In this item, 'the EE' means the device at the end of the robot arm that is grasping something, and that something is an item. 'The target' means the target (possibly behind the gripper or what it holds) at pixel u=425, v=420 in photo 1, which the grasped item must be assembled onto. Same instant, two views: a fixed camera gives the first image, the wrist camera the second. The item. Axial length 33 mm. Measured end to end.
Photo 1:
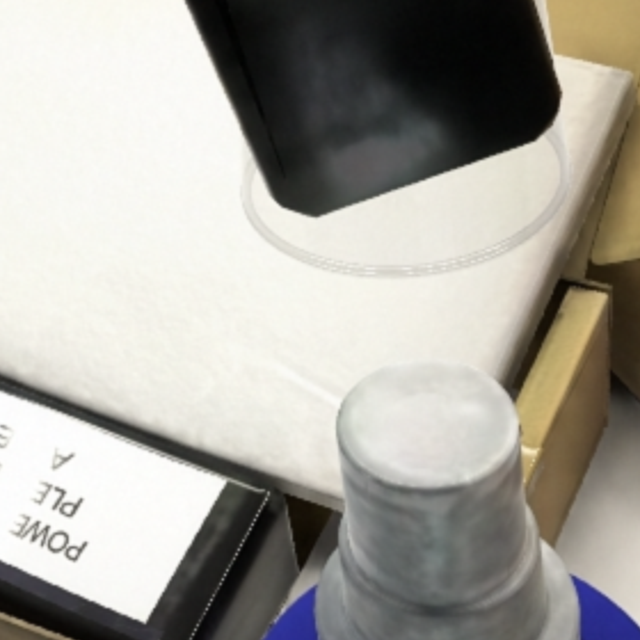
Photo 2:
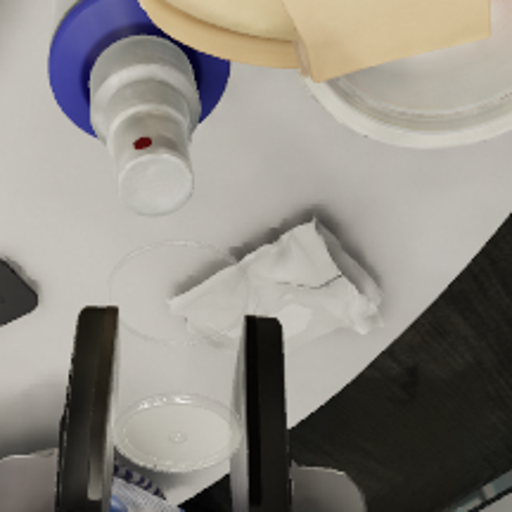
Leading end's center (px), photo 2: [178, 294]
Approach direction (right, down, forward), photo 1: [0.21, 0.74, 0.63]
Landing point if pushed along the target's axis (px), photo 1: [425, 433]
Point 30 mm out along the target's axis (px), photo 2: [168, 283]
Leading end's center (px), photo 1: [402, 180]
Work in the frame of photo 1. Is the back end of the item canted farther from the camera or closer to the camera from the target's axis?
Farther
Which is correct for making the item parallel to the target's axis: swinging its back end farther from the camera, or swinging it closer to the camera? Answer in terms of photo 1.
Closer
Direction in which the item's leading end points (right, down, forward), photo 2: [-0.01, -0.64, 0.77]
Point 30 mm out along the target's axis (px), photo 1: [405, 192]
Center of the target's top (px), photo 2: [155, 187]
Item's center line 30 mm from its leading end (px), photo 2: [177, 423]
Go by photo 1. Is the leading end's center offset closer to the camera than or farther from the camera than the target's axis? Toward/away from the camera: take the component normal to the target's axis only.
Closer
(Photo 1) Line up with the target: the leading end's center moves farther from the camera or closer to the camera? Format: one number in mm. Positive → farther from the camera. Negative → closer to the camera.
2
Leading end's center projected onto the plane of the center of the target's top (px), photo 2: [162, 188]
